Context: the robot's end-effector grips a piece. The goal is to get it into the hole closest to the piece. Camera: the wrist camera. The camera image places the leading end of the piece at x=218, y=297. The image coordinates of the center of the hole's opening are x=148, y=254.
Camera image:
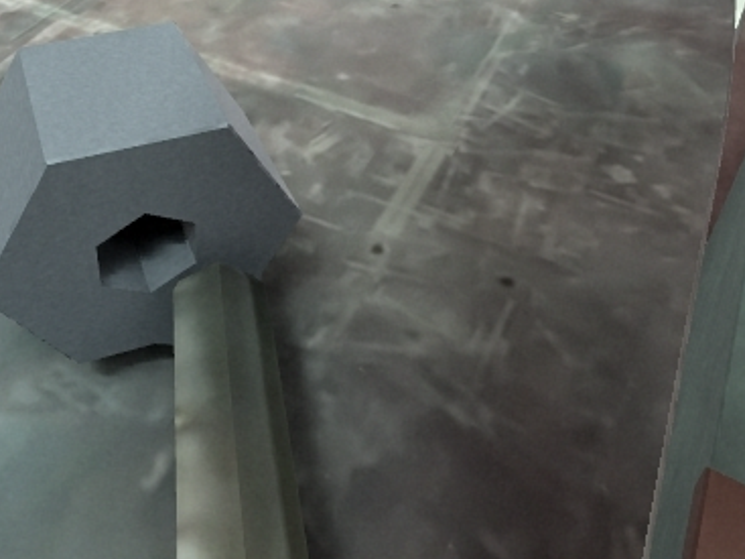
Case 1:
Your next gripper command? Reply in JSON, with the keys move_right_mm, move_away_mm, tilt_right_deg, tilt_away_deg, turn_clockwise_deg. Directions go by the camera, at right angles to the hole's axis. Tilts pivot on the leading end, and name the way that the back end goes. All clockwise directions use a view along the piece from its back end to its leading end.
{"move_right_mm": -10.6, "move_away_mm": -17.6, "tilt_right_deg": 13, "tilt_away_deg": 11, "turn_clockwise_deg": 0}
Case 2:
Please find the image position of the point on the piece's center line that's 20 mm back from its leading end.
x=225, y=371
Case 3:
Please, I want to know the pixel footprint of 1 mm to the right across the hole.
5.0
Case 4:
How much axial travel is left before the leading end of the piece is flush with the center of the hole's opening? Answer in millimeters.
3 mm
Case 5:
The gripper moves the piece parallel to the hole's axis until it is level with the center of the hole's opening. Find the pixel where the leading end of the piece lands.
x=214, y=286
